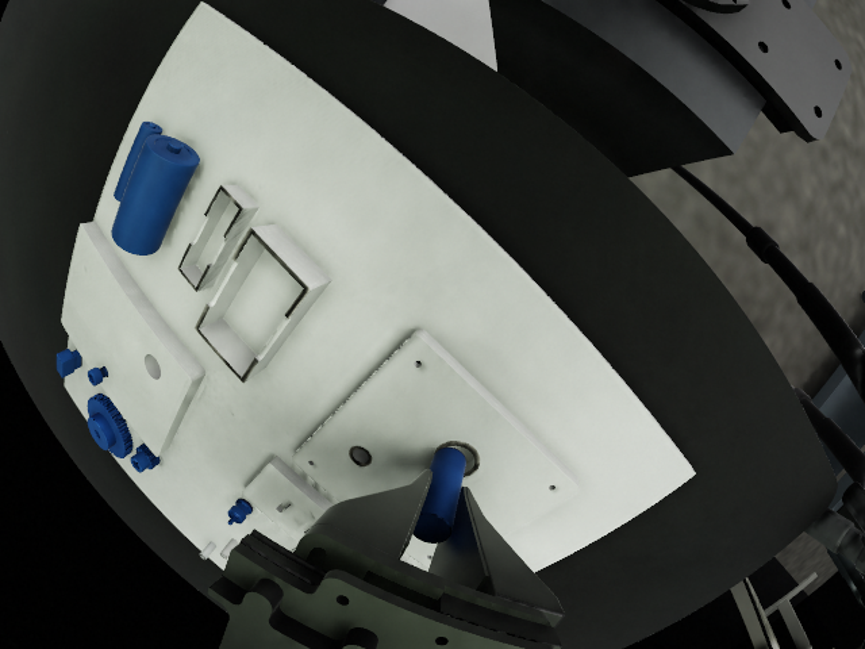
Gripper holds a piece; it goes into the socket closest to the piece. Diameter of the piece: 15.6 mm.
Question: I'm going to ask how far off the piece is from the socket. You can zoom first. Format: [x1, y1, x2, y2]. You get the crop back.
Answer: [380, 400, 550, 570]
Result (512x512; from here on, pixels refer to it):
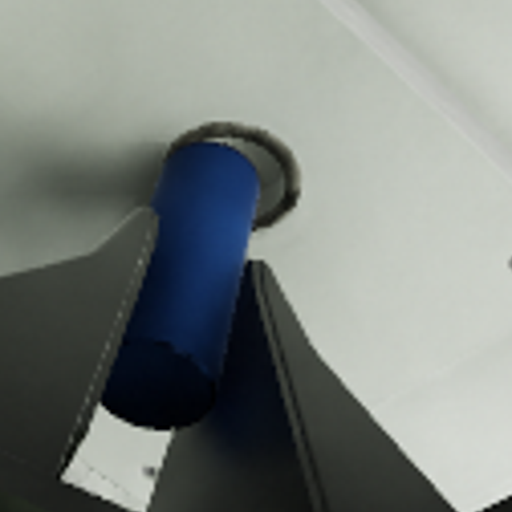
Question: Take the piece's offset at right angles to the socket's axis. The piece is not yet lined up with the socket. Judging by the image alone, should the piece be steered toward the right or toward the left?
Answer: Toward the right
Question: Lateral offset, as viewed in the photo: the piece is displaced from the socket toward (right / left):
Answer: Left
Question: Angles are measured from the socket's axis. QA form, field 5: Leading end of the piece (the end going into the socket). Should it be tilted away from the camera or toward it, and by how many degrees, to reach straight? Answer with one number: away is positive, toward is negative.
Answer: -5°
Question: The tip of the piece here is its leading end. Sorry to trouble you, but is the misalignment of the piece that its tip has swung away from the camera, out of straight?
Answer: Yes
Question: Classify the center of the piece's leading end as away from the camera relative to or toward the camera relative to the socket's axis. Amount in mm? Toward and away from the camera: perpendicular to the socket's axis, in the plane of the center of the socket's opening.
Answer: Toward, 0.3 mm
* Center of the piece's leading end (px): [210, 181]
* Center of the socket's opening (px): [231, 181]
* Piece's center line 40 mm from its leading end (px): [164, 342]
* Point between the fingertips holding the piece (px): [191, 273]
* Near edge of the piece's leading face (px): [220, 140]
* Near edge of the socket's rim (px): [242, 138]
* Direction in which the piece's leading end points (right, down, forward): [0.18, -0.21, 0.96]
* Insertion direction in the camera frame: [0.20, -0.29, 0.94]
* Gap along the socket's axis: 1.7 mm
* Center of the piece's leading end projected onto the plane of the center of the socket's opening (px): [212, 175]
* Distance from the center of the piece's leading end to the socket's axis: 3.2 mm
